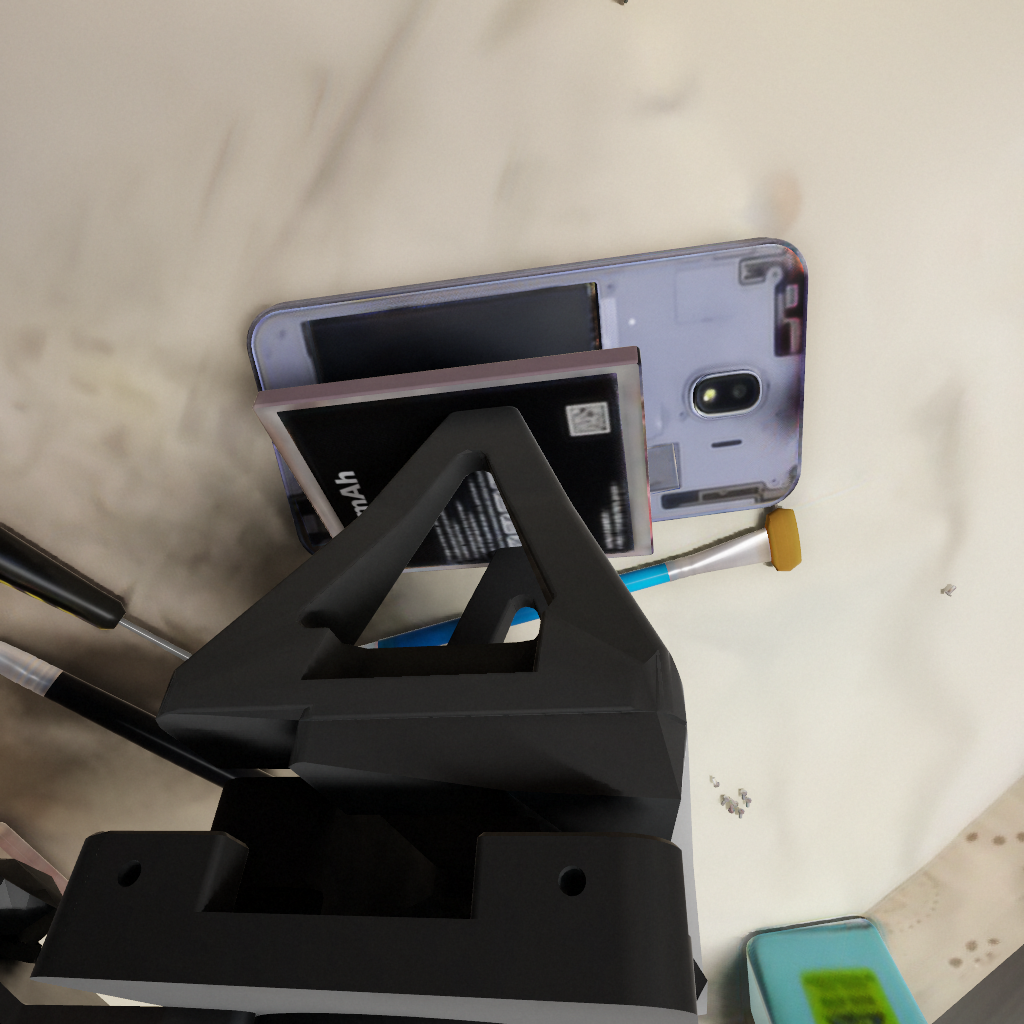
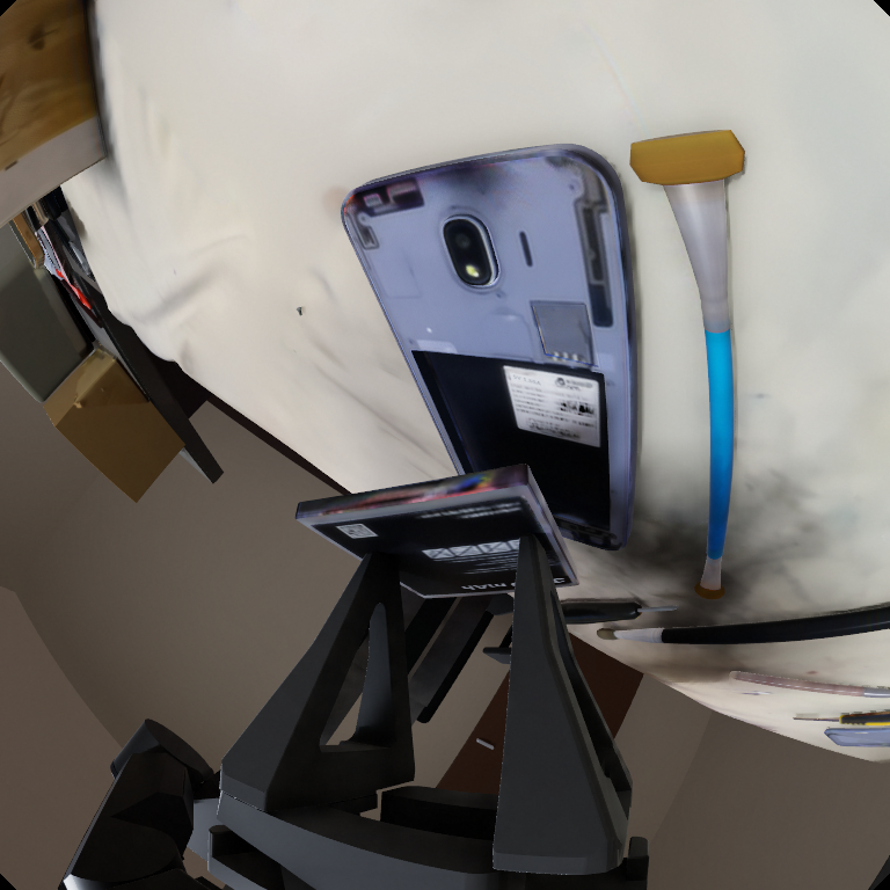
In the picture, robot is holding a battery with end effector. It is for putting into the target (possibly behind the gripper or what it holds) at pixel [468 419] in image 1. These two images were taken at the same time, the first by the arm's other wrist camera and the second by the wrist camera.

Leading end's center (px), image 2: (459, 546)
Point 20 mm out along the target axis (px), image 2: (495, 491)
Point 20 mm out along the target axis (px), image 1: (467, 440)
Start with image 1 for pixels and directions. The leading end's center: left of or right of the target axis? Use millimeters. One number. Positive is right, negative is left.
1.9
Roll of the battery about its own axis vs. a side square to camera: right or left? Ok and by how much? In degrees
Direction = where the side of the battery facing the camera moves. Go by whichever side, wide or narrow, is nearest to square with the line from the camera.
Left, 17.0°
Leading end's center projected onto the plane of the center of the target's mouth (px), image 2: (520, 444)
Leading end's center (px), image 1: (474, 472)
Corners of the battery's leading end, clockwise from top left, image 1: (255, 390), (639, 343), (652, 539), (359, 562)
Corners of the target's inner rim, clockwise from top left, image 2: (409, 349), (605, 372), (610, 531), (471, 490)
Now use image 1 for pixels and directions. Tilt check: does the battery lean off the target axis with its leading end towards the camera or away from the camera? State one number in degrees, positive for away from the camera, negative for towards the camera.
-27.5
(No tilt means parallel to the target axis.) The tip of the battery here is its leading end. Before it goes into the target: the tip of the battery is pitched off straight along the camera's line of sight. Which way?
Toward the lens
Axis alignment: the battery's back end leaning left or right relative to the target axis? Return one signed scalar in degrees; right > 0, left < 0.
-3.2
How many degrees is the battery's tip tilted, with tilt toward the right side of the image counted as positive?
3.2°
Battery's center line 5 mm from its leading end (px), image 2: (458, 561)
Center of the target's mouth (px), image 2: (520, 448)
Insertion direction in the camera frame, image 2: [0.51, -0.72, 0.47]
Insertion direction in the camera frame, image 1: [-0.04, -0.40, 0.92]
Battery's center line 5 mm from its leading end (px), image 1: (472, 488)
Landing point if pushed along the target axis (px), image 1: (475, 419)
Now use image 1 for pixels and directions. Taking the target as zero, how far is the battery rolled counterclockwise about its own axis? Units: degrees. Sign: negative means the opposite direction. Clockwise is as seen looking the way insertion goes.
3.5
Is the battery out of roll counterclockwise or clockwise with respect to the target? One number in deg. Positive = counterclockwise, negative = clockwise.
3.5
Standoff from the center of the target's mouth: 43.1 mm
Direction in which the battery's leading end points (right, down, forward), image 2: [0.06, -0.82, 0.57]
